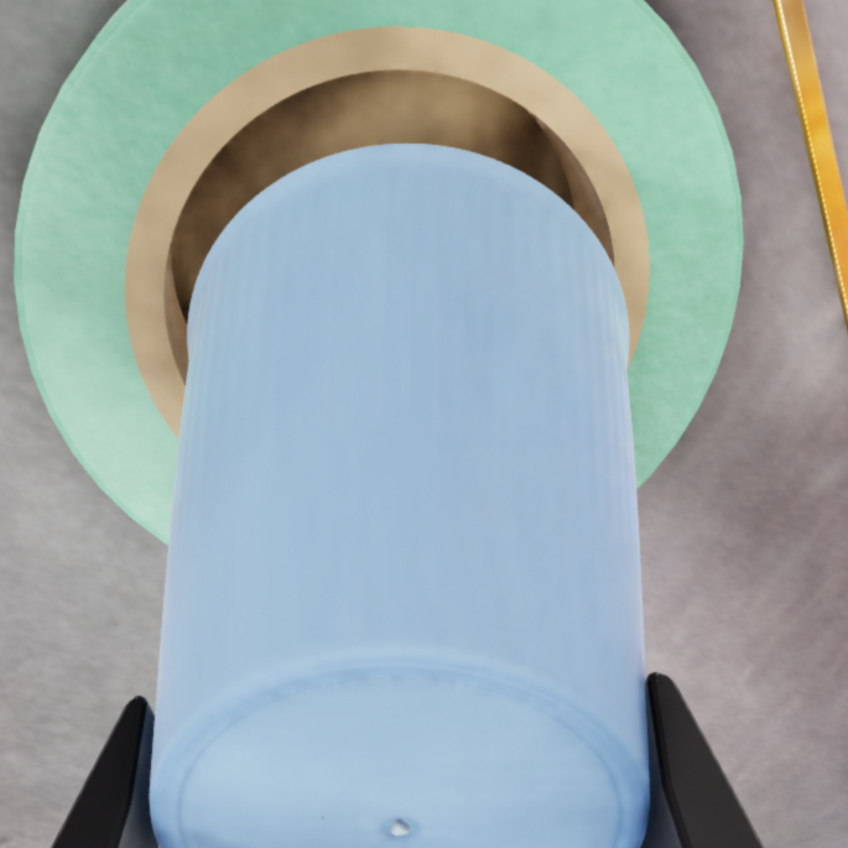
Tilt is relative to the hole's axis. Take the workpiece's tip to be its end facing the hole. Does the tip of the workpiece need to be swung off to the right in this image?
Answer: No.

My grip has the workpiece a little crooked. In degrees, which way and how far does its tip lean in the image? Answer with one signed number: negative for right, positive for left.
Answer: -10°

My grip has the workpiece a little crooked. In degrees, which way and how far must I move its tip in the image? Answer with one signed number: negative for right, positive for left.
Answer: 10°

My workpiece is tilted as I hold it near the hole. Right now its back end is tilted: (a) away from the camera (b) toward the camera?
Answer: a

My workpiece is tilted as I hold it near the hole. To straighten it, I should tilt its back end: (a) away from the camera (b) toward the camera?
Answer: b

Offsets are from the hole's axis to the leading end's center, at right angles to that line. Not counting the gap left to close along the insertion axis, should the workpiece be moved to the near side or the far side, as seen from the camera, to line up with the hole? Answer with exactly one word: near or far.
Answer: near
